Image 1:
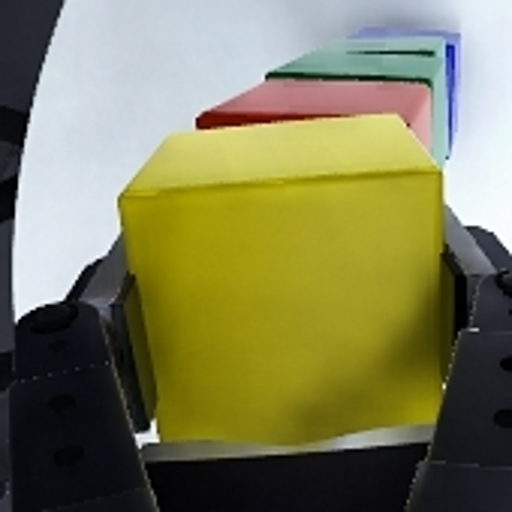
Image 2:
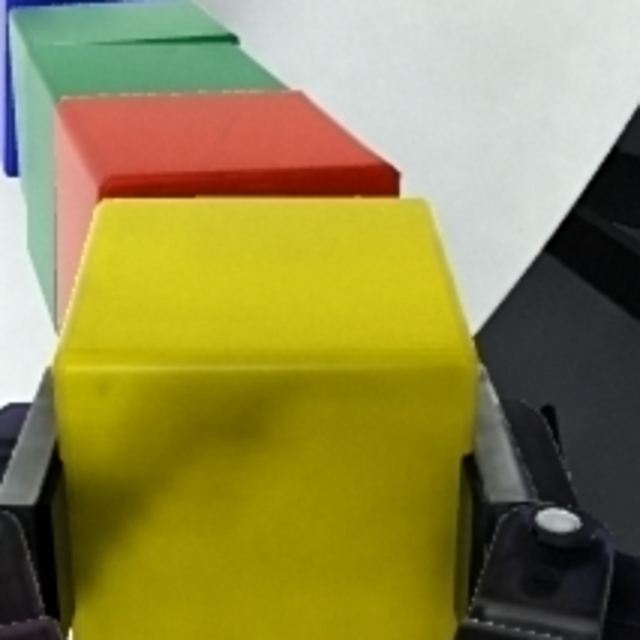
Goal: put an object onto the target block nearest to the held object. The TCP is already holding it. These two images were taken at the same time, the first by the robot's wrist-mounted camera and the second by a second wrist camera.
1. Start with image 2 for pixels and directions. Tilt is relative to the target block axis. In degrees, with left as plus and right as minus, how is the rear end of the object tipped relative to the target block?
+17°
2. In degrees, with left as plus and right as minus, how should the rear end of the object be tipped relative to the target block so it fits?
-17°
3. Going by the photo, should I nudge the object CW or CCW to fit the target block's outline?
Nudge it 3° CW.
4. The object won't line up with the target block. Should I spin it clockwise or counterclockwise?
Spin it 3° clockwise.
